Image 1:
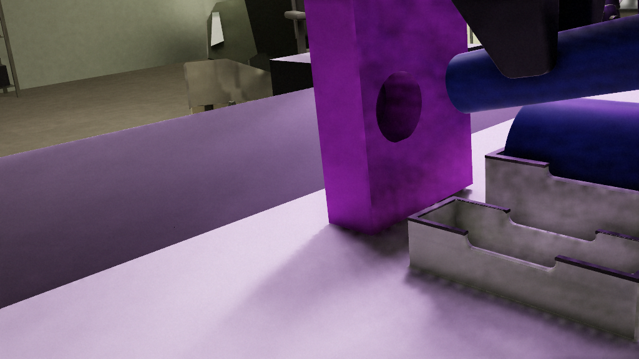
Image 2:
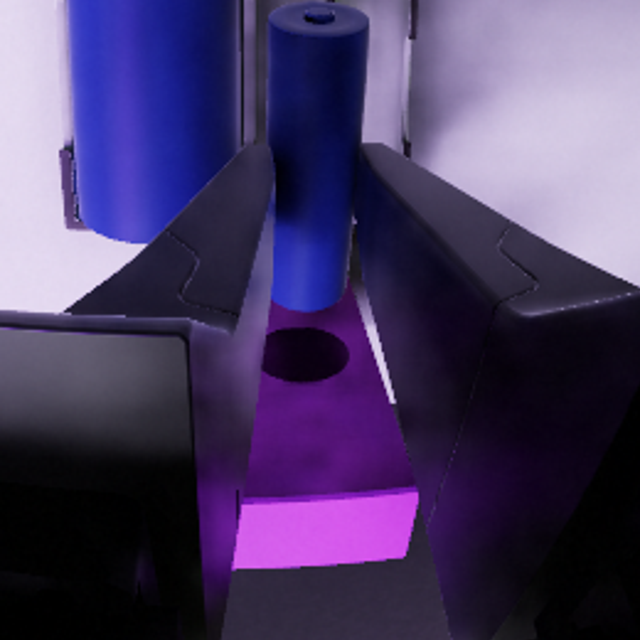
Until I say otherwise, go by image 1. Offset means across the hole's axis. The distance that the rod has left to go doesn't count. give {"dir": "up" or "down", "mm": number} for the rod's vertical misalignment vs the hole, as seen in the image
{"dir": "up", "mm": 7.4}

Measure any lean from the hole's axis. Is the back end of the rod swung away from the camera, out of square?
No

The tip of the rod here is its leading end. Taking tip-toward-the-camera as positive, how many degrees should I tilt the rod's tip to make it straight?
3 degrees

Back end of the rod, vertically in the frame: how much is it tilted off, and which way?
12°, up

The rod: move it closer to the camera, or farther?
Farther
